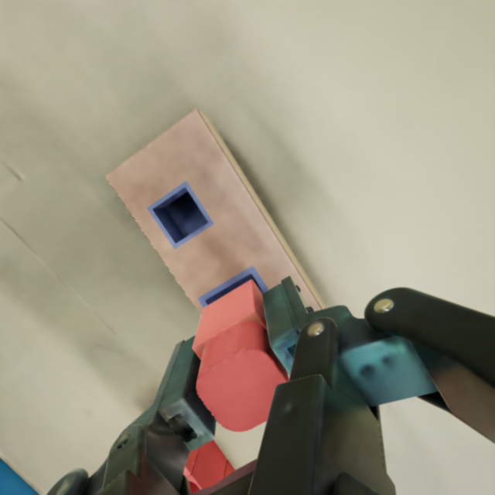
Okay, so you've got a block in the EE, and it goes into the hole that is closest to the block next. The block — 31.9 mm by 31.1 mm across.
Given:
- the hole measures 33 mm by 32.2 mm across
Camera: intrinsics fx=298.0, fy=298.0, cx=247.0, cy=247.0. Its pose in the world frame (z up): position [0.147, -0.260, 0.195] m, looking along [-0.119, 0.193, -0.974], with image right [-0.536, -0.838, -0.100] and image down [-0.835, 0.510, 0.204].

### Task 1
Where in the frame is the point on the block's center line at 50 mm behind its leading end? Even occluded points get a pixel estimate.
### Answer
[244, 376]
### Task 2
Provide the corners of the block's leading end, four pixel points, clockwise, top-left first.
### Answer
[202, 308], [252, 278], [282, 325], [234, 353]
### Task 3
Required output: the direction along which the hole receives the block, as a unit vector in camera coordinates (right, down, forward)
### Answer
[0.10, -0.20, 0.97]
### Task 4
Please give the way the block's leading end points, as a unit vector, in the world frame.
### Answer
[0.08, 0.10, -0.99]
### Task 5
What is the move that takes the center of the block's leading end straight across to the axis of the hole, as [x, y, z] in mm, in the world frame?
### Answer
[-0.5, 2.1, 0.0]
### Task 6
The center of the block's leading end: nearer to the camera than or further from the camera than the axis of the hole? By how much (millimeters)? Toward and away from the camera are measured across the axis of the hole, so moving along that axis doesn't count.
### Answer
nearer, 1.9 mm
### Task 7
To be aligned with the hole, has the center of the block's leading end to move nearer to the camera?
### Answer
no
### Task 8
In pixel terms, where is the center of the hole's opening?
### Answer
[243, 310]
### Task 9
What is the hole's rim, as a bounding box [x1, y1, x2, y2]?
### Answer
[204, 273, 281, 345]
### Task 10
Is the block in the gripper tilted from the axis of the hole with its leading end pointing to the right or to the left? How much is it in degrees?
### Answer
left, 7°
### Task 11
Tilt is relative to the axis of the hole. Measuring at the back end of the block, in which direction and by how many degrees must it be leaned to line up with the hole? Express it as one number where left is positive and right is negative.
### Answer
+7°
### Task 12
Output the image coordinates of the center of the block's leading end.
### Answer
[243, 317]
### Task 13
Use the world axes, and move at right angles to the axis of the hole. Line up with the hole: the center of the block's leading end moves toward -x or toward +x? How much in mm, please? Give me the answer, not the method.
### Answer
-x, 0.5 mm
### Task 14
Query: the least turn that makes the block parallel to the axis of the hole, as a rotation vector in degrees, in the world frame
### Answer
[-5, 4, 0]
